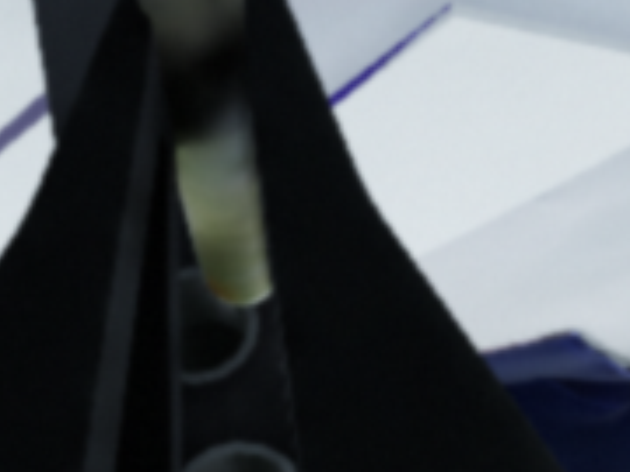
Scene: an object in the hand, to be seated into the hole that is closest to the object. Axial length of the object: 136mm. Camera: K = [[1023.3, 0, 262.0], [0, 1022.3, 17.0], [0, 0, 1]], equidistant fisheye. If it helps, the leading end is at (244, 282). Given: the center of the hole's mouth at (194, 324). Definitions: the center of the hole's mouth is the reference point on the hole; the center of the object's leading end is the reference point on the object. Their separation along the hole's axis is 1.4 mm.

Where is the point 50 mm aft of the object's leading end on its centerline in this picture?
(204, 65)
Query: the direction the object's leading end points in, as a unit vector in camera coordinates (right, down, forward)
[0.07, 0.66, 0.74]
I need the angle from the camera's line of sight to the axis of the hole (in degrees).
19.6 degrees
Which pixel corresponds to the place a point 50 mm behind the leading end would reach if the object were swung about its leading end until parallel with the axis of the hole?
(210, 107)
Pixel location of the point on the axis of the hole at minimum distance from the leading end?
(193, 321)
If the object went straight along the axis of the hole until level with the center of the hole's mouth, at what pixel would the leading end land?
(244, 285)
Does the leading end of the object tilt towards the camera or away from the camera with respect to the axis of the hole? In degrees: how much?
Towards, 6.1 degrees
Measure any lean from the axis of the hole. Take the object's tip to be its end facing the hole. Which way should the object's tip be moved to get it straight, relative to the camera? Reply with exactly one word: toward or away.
away
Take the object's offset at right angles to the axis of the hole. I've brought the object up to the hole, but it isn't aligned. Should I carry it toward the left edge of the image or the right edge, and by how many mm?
The left edge, 9 mm
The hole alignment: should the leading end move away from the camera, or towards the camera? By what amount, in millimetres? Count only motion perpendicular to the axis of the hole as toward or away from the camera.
Towards, 4 mm
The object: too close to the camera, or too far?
Too far
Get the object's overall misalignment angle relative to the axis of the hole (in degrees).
6.2 degrees
